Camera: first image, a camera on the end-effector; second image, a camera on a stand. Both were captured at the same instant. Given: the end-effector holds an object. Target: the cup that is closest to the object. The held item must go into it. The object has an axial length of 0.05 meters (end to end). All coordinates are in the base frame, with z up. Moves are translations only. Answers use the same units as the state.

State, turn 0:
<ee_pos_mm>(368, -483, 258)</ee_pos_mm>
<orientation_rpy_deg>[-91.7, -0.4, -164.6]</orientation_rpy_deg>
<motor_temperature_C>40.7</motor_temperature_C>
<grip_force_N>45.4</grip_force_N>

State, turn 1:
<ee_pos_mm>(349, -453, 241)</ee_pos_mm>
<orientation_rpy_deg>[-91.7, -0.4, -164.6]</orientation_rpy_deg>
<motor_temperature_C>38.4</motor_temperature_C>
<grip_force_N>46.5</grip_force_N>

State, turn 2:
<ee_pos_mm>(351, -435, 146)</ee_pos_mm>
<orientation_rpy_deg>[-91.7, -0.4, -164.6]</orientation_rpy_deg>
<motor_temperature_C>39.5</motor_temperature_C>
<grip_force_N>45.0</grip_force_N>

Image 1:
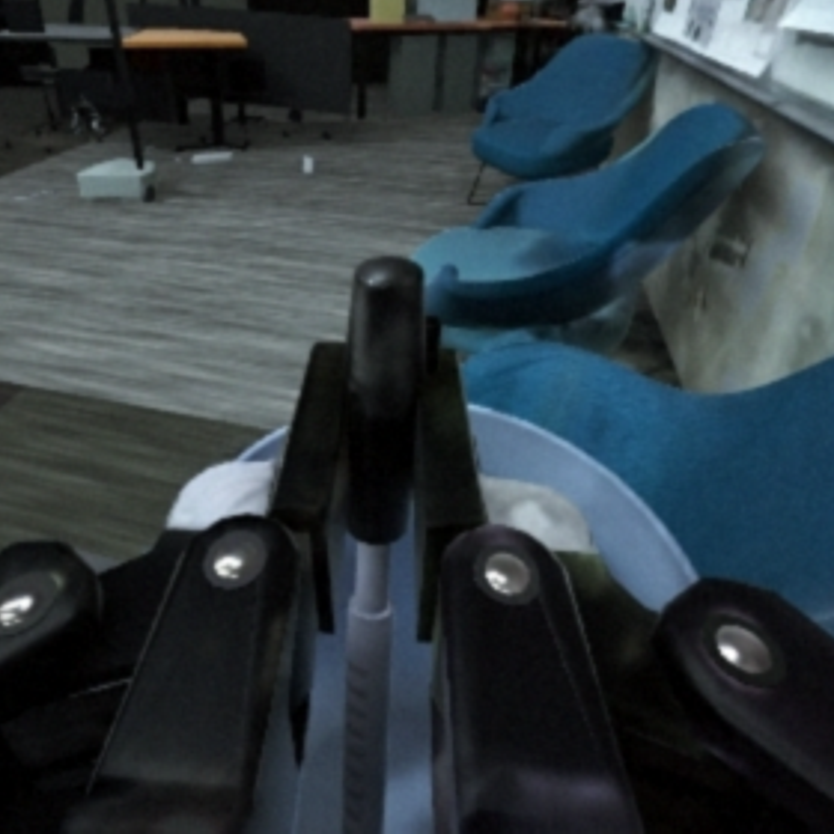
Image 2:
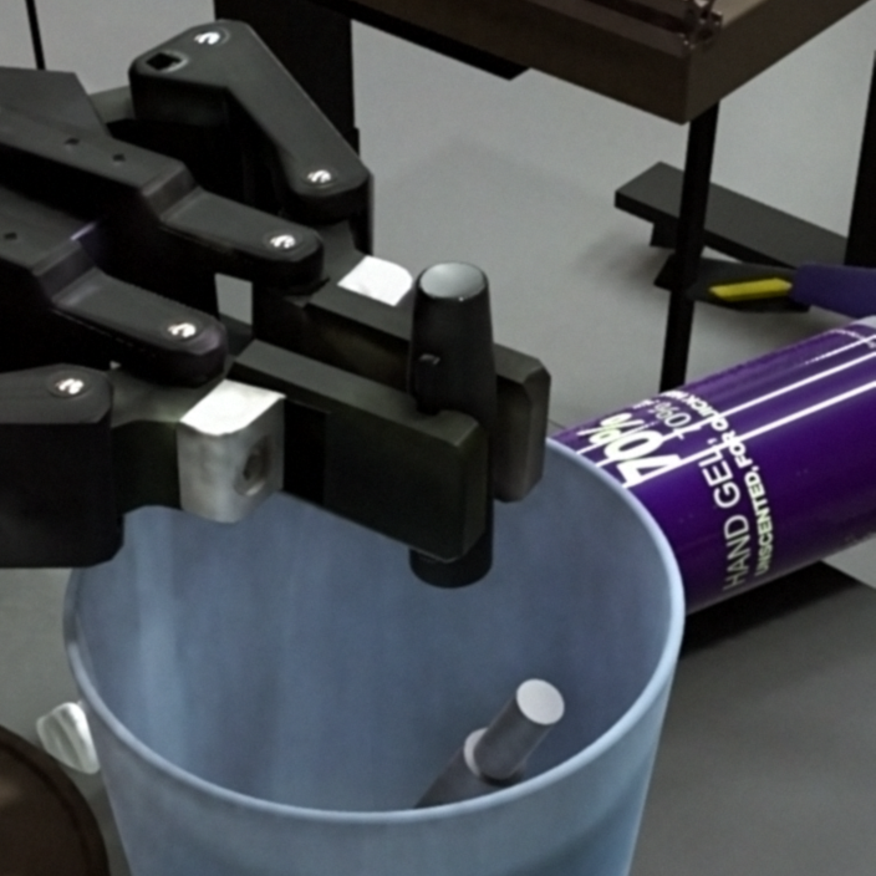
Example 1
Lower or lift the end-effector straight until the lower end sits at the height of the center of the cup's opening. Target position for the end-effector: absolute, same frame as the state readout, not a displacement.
(351, -435, 144)
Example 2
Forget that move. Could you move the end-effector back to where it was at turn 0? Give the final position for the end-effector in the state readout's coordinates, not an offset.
(368, -483, 258)
